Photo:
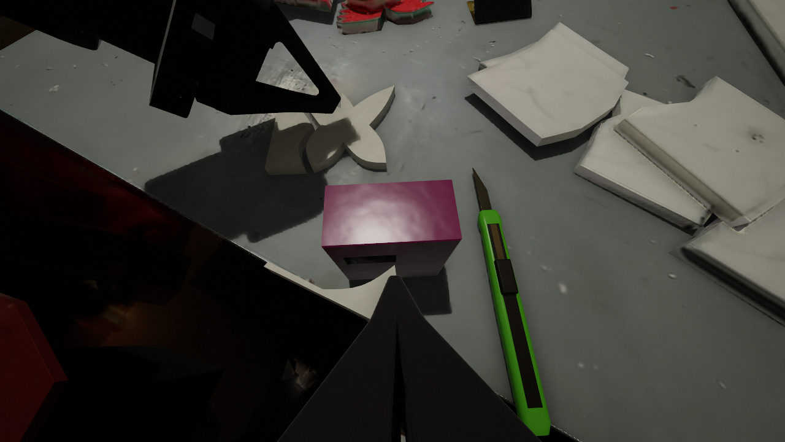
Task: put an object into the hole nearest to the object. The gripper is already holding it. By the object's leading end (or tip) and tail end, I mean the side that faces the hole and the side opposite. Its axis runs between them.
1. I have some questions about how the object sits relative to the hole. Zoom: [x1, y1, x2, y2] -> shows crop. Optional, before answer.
[300, 170, 490, 360]
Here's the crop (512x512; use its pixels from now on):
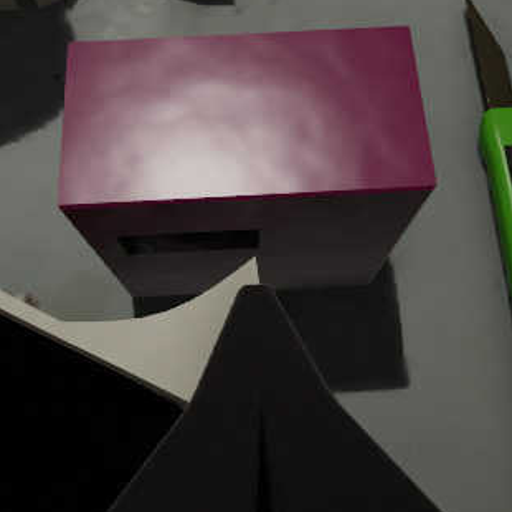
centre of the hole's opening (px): [190, 242]
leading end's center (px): [256, 264]
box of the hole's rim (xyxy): [115, 228, 258, 255]
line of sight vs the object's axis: 73.1°
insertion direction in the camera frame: [-0.05, -0.91, 0.41]
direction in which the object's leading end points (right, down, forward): [0.42, -0.80, 0.44]
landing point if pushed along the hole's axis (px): [254, 232]
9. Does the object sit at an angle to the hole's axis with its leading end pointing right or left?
right
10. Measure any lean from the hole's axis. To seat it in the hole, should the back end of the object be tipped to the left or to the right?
right
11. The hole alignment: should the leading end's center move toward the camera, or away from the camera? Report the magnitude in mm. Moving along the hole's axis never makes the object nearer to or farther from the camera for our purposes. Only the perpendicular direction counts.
away, 5.1 mm
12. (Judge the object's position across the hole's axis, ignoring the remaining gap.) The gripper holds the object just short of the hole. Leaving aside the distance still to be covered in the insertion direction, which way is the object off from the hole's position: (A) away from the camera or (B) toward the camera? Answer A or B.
B
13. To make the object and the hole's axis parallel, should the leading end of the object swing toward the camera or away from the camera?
toward
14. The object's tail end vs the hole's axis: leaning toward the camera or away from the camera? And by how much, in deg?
toward, 4.0°
